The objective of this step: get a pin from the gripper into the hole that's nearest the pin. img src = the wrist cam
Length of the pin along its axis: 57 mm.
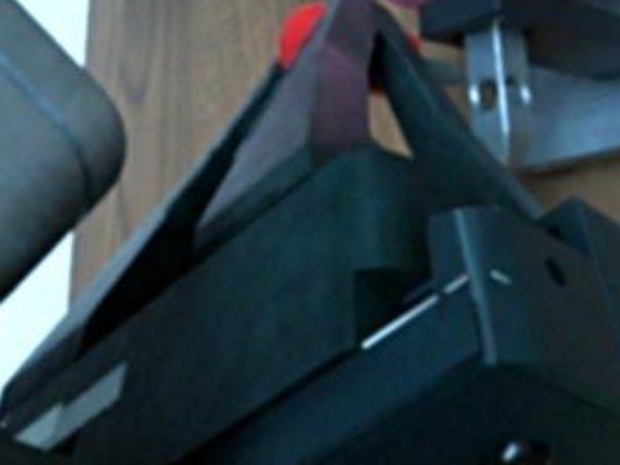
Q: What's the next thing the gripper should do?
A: Swing the pin's tail end 10° away from the viewer, pivoting on its leading end. Shift the pin 2.7 mm toward the bottom of the picture and 6.0 mm toward the viewer. Then push it straight in.

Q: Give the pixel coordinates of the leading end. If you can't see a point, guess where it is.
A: (463, 78)

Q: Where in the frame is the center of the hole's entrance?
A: (485, 93)

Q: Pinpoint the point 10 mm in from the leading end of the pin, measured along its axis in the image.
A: (440, 72)

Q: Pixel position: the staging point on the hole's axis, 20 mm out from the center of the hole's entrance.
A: (426, 82)

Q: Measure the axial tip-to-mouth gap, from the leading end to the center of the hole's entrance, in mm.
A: 2.3

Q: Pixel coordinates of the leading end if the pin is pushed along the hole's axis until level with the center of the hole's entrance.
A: (469, 79)
